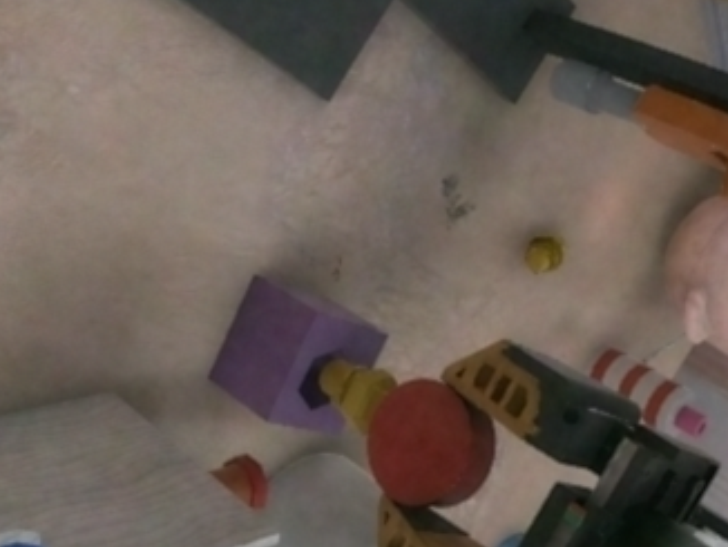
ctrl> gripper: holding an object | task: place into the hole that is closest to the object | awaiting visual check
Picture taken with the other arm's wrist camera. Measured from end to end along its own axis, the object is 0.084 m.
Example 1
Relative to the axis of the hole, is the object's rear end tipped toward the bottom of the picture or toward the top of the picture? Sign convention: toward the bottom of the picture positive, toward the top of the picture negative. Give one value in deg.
+0.7
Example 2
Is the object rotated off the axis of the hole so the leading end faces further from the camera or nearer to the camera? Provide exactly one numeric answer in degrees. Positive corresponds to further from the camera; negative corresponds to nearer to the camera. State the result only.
-0.6
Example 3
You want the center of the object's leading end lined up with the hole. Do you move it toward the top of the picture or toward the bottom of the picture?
down
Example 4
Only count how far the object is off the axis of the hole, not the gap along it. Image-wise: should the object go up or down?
Down
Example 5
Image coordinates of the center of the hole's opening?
(325, 379)
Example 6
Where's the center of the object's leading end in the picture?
(331, 374)
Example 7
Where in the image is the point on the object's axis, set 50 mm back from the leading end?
(414, 431)
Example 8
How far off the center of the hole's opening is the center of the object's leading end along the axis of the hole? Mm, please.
1.8 mm
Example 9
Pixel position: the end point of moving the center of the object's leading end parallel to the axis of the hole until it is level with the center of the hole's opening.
(329, 372)
